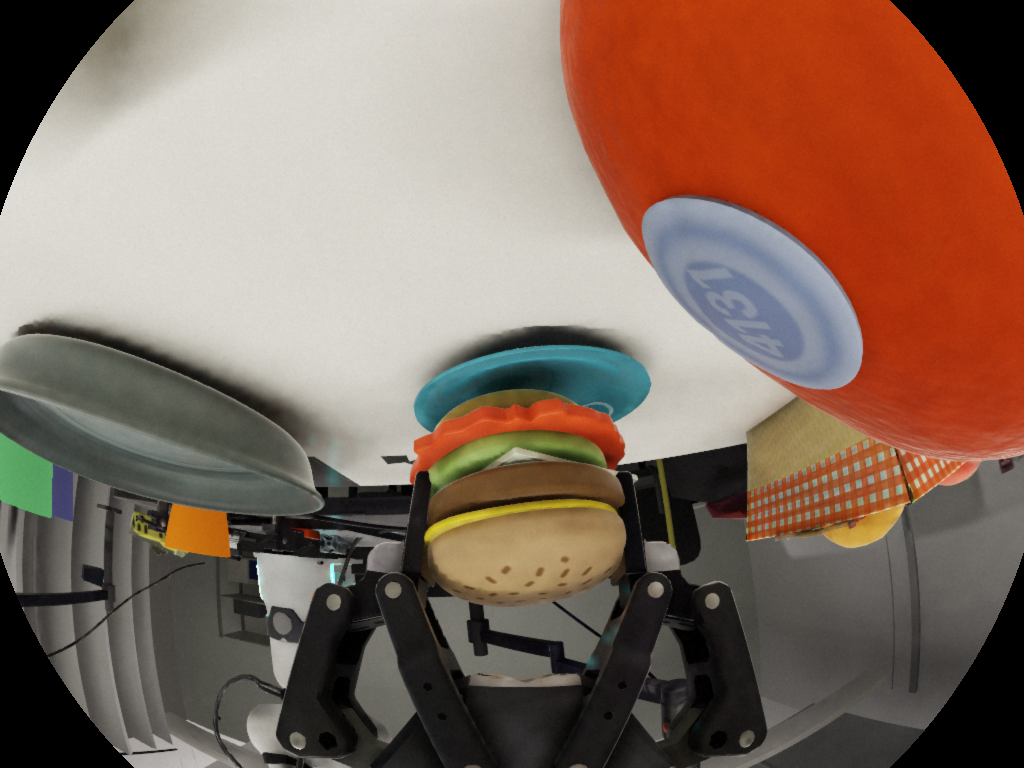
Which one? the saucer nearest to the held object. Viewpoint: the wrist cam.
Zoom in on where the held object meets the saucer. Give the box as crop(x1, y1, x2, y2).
crop(250, 210, 700, 660)
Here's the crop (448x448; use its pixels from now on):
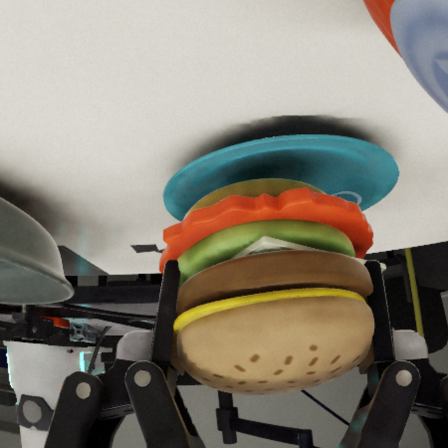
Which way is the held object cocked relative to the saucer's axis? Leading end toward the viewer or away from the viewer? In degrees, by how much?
15 deg away
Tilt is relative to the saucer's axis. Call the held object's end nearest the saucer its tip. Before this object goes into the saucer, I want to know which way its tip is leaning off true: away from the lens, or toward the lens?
Away from the lens
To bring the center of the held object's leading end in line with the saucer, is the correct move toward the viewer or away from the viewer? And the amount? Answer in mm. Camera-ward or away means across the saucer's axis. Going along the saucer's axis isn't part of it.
3.7 mm away
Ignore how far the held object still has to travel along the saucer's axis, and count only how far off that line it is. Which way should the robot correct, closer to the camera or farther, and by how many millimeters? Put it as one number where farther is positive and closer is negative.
+3.7 mm
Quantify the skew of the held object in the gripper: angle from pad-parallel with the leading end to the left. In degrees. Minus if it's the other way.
+7
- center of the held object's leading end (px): [259, 222]
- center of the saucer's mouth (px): [285, 199]
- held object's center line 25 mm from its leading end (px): [267, 280]
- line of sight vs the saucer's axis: 69 deg
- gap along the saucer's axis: 10.2 mm
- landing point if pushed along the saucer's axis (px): [257, 199]
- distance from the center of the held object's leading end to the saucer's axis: 12.0 mm
